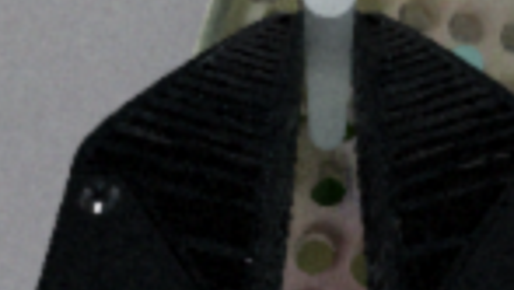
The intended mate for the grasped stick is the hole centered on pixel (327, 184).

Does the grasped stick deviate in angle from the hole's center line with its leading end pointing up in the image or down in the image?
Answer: down
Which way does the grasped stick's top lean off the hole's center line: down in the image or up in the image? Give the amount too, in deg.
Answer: up, 6.5°
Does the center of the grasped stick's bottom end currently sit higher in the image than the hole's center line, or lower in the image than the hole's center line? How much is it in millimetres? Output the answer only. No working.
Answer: higher, 9.7 mm
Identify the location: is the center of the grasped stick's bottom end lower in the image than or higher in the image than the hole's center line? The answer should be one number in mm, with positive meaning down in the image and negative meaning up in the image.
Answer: -9.7
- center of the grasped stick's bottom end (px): (327, 131)
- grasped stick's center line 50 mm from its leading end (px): (328, 42)
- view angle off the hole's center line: 8.5°
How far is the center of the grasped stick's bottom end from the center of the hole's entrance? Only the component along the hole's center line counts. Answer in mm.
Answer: Unclear when looking along the axis: roughly 5 to 29 mm. A side view would settle it.
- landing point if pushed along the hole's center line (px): (328, 139)
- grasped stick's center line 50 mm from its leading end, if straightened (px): (322, 73)
